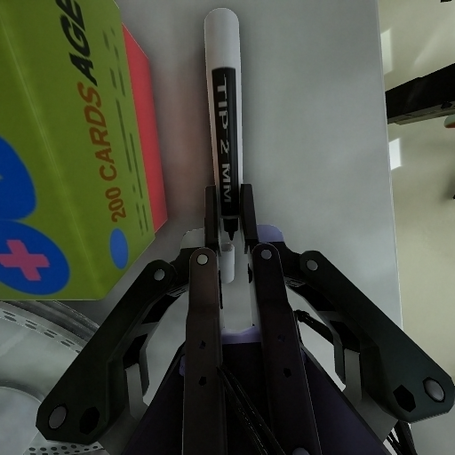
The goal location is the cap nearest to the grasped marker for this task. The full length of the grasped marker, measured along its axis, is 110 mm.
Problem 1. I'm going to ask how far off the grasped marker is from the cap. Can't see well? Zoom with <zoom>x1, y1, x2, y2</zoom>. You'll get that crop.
<zoom>190, 180, 290, 280</zoom>
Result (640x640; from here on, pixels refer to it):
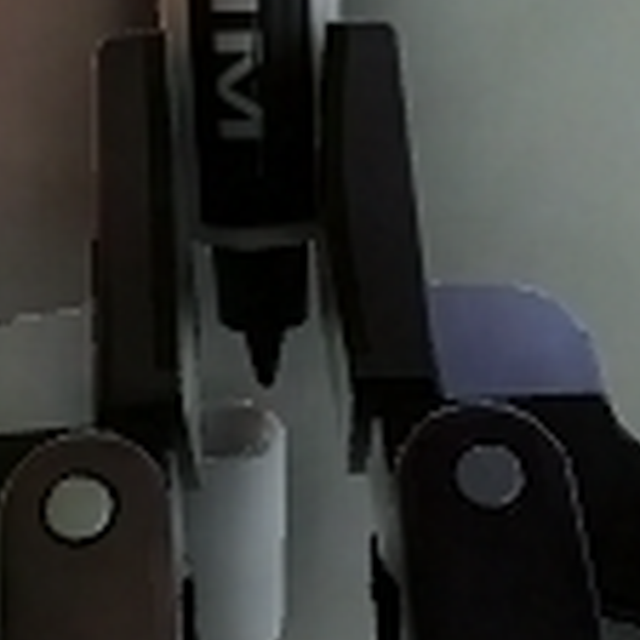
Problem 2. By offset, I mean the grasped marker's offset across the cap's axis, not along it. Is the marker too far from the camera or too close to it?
Too close to the camera, by 2.1 mm.
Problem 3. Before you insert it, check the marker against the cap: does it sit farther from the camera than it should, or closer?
Closer
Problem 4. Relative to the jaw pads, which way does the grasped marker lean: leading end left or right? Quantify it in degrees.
0 deg
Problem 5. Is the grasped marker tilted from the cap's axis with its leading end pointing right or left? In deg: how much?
Right, 1 deg
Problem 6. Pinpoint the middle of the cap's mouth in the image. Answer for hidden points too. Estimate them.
[210, 428]
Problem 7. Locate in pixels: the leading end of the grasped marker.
[266, 382]
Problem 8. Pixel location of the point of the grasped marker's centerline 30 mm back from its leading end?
[253, 110]
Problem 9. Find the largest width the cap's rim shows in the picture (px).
106 px
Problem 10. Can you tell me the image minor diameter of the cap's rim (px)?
51 px
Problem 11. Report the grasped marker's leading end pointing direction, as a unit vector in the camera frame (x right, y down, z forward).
[0.05, 0.93, 0.37]
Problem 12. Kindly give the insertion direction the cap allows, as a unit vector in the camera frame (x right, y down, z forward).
[0.04, 0.93, 0.37]
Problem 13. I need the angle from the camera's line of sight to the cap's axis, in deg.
61 deg
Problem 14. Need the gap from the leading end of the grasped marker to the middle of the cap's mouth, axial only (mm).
6.6 mm
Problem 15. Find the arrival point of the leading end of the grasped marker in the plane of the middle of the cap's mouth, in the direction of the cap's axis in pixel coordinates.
[268, 435]
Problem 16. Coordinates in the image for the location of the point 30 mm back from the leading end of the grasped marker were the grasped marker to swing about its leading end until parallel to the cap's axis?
[257, 109]
